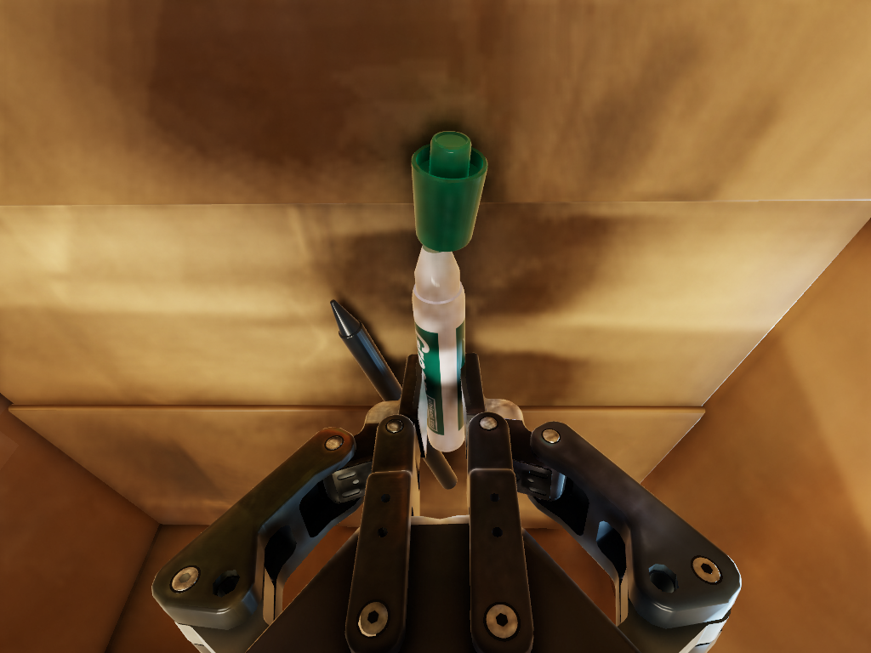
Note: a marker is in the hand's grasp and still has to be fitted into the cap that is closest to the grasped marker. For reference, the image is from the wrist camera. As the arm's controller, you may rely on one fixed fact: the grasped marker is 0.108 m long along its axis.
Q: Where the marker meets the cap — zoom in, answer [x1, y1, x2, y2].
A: [350, 190, 520, 360]
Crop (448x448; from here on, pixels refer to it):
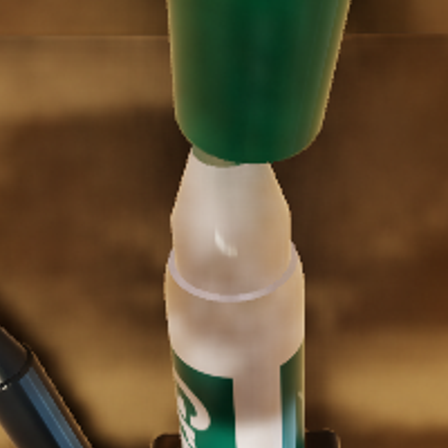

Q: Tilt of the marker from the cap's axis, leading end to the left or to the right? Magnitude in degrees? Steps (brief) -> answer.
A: Leading end at (226, 147)
30 mm back along its center line: (237, 336)
If it were straight, that would be at (215, 322)
The difference has a component of 22.7 px to the right
At about 7.47 px/mm, that's 22.7 / 7.47 = 3.0 mm
Its rear end leans asin(3.0 / 30) = 6° that way, so its leading end points to the left
Answer: 6 deg left

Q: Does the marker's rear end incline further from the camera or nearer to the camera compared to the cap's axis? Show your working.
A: Leading end at (226, 147)
30 mm back along its center line: (237, 336)
If it were straight, that would be at (215, 322)
The difference has a component of 13.9 px nearer to the camera
At about 5.56 px/mm, that's 13.9 / 5.56 = 2.5 mm
Its rear end leans asin(2.5 / 30) = 5° that way, so its leading end points further from the camera
Answer: nearer

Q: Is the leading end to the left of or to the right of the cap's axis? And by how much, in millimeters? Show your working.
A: Leading end at (226, 147), cap at (248, 117)
Gap along the axis ≈ 5.5 mm
Pushed straight in, it lands at (228, 108)
Its miss has a component of 20.5 px to the left
Scale that way ≈ 9.04 px/mm
Offset = 20.5 / 9.04 = 2.3 mm
Answer: 2.3 mm left

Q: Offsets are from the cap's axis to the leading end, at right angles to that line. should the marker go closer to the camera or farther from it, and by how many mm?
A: closer to the camera, 1.4 mm
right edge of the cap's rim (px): (315, 122)
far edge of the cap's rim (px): (251, 77)
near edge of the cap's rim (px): (246, 160)
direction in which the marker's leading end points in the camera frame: [-0.05, -0.71, -0.70]
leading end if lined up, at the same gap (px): (245, 156)
